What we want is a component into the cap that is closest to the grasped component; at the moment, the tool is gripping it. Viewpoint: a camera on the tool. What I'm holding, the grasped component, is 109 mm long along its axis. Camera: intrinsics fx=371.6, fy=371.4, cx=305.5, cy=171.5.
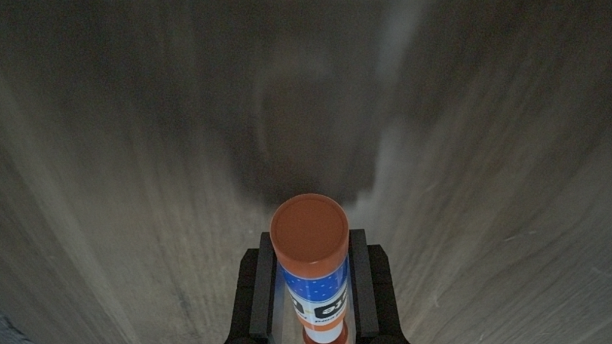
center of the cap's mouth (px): (325, 331)
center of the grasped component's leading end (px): (323, 322)
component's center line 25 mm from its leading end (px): (321, 308)
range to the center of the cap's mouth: 22.1 cm
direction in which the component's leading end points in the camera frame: [0.08, 0.59, 0.80]
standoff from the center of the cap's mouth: 0.0068 m
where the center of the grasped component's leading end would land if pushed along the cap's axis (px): (324, 328)

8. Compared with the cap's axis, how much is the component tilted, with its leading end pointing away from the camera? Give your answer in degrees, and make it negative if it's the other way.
+10

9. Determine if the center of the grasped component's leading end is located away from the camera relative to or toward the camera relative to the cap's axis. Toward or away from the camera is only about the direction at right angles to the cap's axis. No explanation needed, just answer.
away

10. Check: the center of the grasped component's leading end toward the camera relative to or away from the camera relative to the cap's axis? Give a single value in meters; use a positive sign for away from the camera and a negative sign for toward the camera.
+0.0017
